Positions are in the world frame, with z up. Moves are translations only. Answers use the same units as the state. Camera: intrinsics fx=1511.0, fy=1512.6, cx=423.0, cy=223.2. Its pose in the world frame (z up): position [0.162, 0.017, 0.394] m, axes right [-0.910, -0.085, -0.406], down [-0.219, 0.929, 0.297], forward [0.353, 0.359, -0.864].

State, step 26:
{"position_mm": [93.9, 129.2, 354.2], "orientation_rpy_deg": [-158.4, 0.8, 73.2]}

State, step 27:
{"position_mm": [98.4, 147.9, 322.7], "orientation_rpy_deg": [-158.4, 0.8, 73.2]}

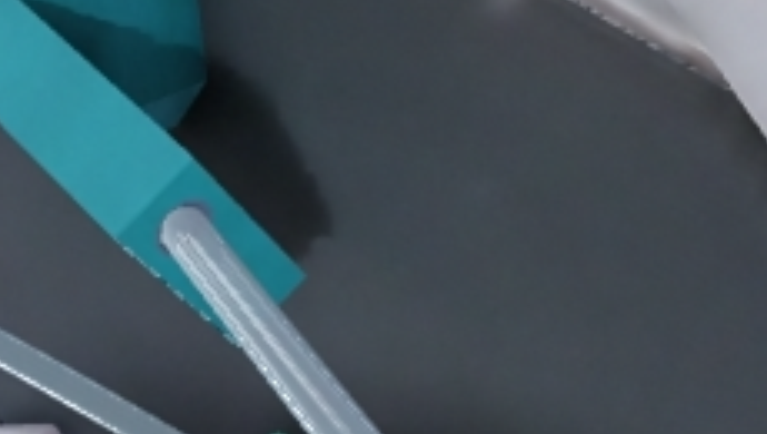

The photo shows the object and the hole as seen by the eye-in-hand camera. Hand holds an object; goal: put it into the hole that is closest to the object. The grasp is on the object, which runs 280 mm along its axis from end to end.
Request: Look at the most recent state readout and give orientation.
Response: [-158.4, 0.8, 73.2]
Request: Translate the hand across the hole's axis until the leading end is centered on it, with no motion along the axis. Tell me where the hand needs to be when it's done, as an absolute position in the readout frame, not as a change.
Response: [98.0, 150.2, 320.4]
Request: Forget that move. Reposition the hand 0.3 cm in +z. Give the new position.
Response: [98.4, 147.9, 325.7]
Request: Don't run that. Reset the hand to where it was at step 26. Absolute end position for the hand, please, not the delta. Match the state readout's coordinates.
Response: [93.9, 129.2, 354.2]
